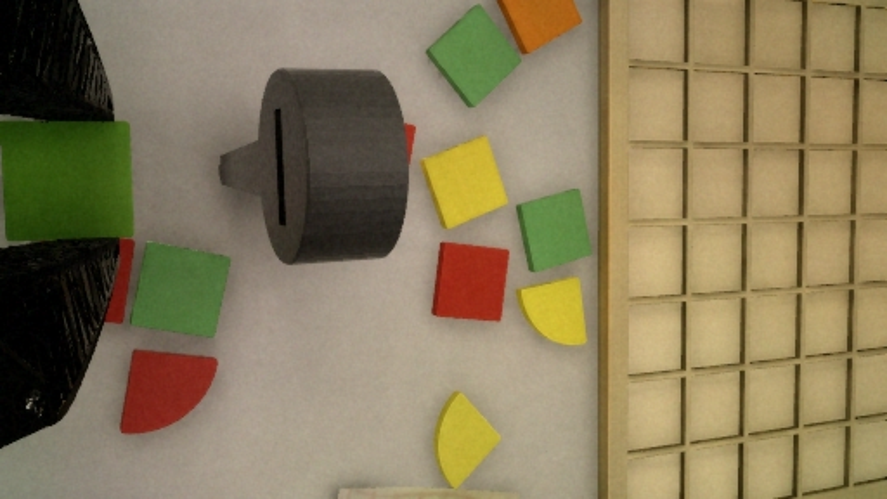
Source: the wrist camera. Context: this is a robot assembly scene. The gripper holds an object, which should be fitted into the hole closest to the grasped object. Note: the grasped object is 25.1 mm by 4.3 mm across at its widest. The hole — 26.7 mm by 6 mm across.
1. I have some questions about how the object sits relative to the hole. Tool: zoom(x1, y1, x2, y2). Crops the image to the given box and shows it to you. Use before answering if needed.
zoom(0, 0, 440, 440)
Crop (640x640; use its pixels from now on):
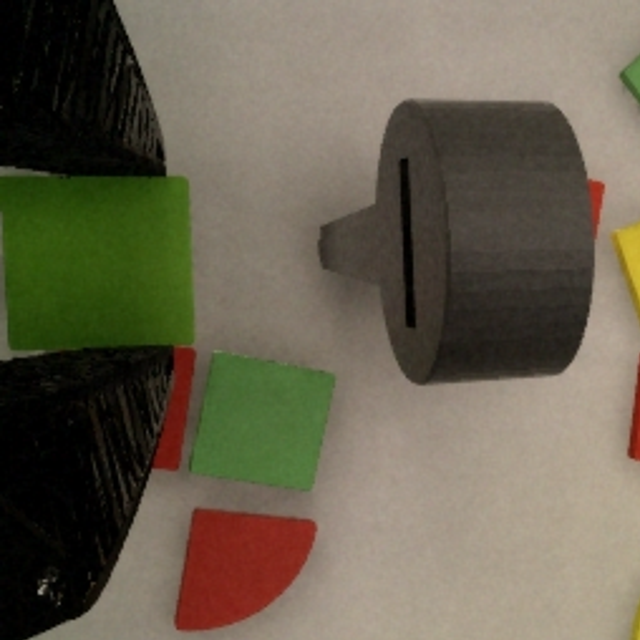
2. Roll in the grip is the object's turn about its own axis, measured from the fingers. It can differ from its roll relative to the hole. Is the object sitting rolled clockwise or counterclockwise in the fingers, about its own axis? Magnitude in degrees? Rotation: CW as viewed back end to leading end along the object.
clockwise, 1 deg
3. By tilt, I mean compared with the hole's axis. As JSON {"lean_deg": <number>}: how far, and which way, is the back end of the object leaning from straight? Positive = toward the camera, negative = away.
{"lean_deg": -7}
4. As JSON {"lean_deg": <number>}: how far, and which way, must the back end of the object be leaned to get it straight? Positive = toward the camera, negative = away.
{"lean_deg": 7}
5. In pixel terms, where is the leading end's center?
(192, 261)
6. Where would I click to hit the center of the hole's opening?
(407, 243)
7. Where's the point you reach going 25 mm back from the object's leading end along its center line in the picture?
(8, 263)
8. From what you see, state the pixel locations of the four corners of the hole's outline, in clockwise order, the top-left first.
(399, 159), (408, 157), (415, 328), (406, 327)
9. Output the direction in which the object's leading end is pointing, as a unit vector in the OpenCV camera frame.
[0.95, -0.04, 0.29]
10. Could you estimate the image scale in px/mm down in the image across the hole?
6.4
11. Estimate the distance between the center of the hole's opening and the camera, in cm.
21.5 cm
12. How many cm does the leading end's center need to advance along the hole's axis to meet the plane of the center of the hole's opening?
3.2 cm
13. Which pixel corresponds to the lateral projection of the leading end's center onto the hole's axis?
(192, 249)
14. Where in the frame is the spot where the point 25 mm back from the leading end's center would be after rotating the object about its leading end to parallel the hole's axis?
(7, 266)
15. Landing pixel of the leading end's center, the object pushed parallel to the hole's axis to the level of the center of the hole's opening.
(405, 254)
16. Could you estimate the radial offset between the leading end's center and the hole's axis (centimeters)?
0.2 cm
